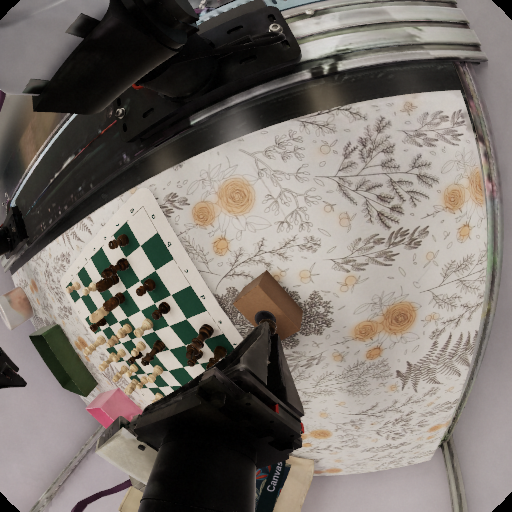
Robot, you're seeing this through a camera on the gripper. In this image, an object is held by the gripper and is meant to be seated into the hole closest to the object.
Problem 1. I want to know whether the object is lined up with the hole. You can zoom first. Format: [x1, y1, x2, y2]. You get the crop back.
[210, 250, 310, 350]
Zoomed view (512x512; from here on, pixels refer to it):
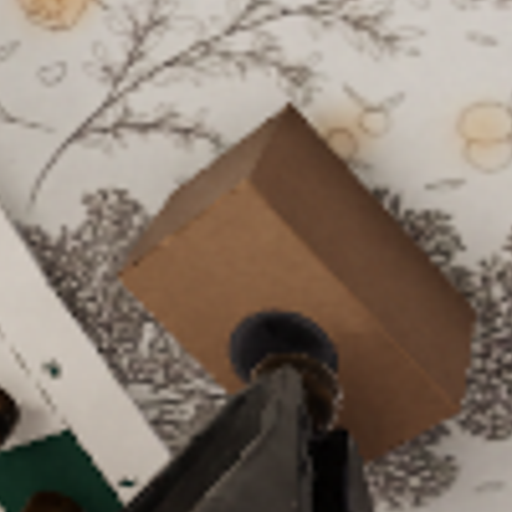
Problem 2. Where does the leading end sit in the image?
(295, 388)
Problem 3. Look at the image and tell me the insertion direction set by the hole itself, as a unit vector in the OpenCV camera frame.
[0.25, -0.33, 0.91]
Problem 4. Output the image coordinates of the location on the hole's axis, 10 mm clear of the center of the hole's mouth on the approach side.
(270, 387)
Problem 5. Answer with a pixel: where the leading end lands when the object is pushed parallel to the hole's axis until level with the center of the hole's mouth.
(314, 337)
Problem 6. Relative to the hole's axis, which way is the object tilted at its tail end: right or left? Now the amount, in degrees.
3.0° right
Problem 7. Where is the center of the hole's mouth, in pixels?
(282, 357)
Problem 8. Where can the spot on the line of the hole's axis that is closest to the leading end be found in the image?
(261, 408)
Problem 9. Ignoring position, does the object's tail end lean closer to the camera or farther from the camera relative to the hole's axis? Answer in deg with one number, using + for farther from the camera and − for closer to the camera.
1.9
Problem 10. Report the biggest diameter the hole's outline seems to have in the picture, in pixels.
92
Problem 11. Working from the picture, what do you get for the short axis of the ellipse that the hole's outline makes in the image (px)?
73
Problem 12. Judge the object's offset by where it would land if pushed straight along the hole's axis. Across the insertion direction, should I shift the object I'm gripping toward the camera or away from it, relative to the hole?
I should shift it away from the camera.
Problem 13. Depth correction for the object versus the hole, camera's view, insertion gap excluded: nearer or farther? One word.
farther
